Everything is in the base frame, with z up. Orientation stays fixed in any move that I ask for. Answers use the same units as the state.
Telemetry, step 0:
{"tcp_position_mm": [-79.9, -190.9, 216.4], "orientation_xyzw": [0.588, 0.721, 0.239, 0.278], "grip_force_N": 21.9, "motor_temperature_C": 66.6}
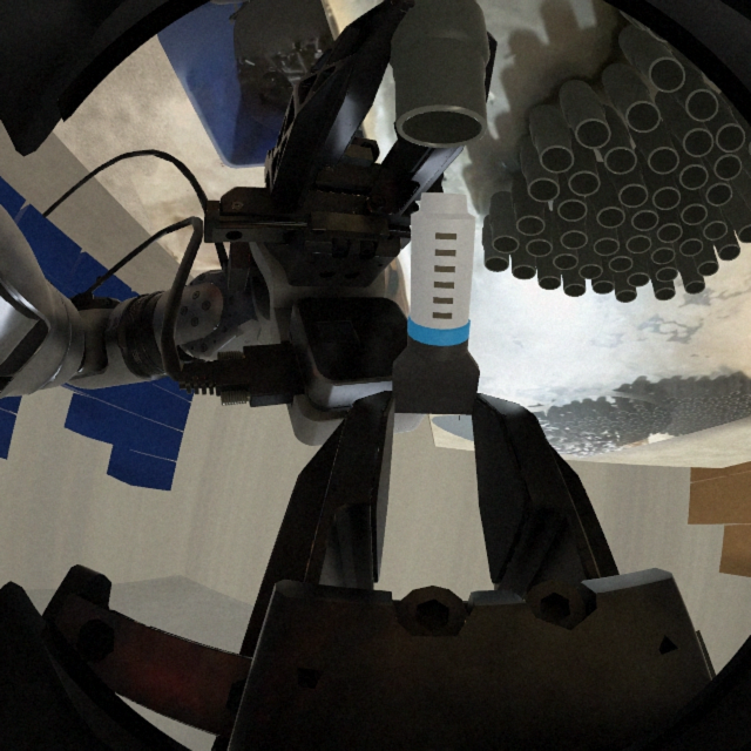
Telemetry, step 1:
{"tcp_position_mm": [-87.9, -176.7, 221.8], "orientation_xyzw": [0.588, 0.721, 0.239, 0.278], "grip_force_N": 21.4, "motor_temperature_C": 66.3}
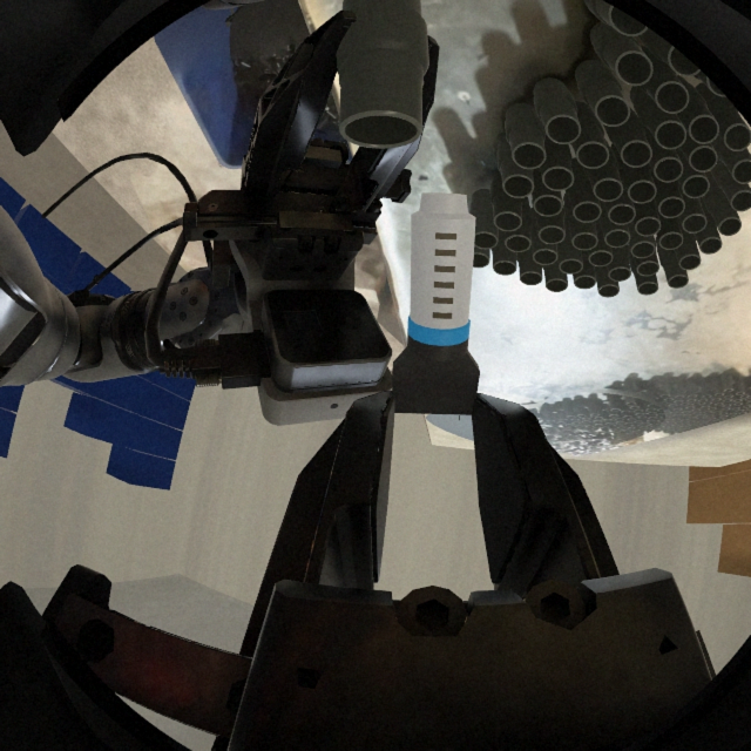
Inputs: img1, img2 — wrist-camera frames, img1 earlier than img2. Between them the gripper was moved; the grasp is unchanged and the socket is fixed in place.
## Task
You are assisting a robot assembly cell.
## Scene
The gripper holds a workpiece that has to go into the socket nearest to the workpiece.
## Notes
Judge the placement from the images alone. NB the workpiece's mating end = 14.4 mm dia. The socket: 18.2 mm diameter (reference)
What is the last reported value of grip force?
21.4 N
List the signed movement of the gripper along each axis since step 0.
[-8.0, 14.2, 5.4]
